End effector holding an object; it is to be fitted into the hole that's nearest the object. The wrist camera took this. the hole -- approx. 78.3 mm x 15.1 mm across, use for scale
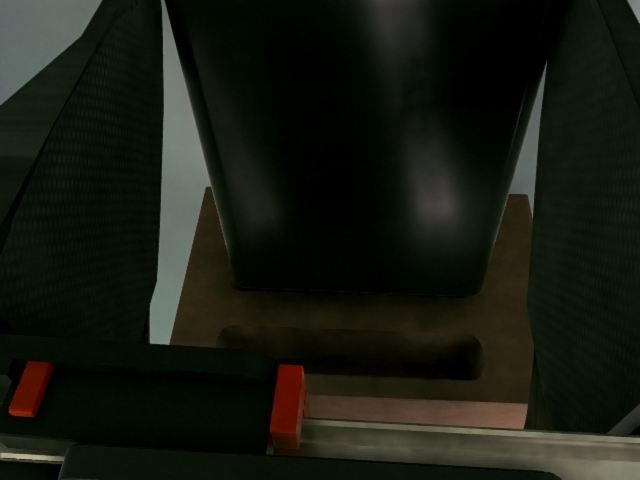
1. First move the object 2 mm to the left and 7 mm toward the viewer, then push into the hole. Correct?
No. That move goes the wrong way. Shift the object 2 mm to the left and 7 mm away from the viewer. Then push it straight in.
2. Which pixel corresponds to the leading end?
(356, 282)
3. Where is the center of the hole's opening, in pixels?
(350, 274)
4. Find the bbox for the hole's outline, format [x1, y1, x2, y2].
[225, 252, 476, 298]
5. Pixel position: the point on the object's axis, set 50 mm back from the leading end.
(357, 164)
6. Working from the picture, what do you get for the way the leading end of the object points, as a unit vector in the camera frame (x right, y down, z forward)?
[0.04, 0.63, 0.78]
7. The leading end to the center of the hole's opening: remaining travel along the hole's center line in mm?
6 mm
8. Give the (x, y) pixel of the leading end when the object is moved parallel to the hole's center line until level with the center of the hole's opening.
(355, 294)
